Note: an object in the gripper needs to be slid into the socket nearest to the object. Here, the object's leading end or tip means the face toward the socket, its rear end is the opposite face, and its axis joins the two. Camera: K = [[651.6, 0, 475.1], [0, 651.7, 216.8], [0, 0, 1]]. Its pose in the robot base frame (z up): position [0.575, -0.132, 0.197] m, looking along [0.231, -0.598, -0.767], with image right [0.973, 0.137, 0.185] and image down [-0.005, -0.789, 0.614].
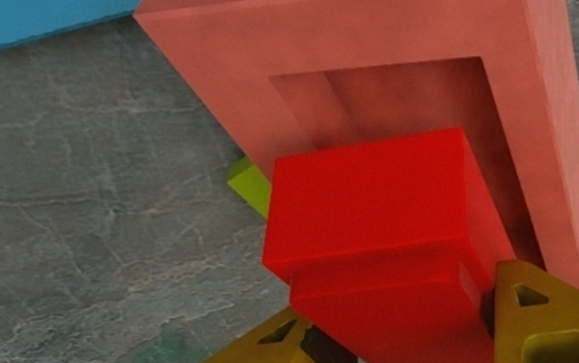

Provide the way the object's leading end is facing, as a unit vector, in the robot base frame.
[0.08, 0.39, -0.92]

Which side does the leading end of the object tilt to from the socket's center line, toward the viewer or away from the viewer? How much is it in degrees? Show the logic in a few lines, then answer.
If it were straight, the object would be seen about 59° from end-on
It's seen about 62° from end-on
Its rear end leans 62 - 59 = 3° away from the viewer, so its leading end points toward the viewer
Answer: 3 degrees toward

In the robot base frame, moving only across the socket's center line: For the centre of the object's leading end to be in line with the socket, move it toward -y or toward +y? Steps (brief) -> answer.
Move to the right ≈ 0.0 mm, along [0.97, -0.07, 0.25]
Move away from the viewer ≈ -3.7 mm, along [0.02, -0.93, -0.36]
y: 0.0 × -0.07 + -3.7 × -0.93 = 3.4 mm
Answer: +y

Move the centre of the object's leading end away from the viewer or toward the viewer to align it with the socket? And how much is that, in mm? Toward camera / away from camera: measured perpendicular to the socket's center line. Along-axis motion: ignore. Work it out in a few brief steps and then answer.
Leading end at (424, 232), socket at (432, 194)
Gap along the axis ≈ 6.9 mm
Pushed straight in, it lands at (430, 203)
Its miss has a component of 10.2 px away from the viewer
Scale that way ≈ 2.72 px/mm
Offset = 10.2 / 2.72 = 3.7 mm
Answer: 3.7 mm toward

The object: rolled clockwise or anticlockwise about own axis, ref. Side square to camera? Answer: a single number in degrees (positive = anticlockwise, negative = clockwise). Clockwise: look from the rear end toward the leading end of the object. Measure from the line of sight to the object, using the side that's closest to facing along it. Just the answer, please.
17

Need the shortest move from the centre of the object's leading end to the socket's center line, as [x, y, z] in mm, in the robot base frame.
[-0.1, 3.5, 1.3]

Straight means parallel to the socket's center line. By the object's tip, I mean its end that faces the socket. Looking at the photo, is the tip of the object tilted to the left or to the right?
To the left.

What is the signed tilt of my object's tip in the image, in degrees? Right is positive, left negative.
-10°

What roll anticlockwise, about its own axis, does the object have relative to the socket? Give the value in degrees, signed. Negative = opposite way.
-1

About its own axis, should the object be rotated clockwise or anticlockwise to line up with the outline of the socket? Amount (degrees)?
1 degree anticlockwise

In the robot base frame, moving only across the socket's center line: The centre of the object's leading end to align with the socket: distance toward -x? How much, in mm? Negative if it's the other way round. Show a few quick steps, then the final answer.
Move to the right ≈ 0.0 mm, along [0.97, -0.07, 0.25]
Move away from the viewer ≈ -3.7 mm, along [0.02, -0.93, -0.36]
x: 0.0 × 0.97 + -3.7 × 0.02 = -0.1 mm
Answer: 0.1
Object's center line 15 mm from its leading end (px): (424, 302)
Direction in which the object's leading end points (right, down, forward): [-0.04, -0.87, 0.49]
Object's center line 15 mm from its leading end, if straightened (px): (410, 299)
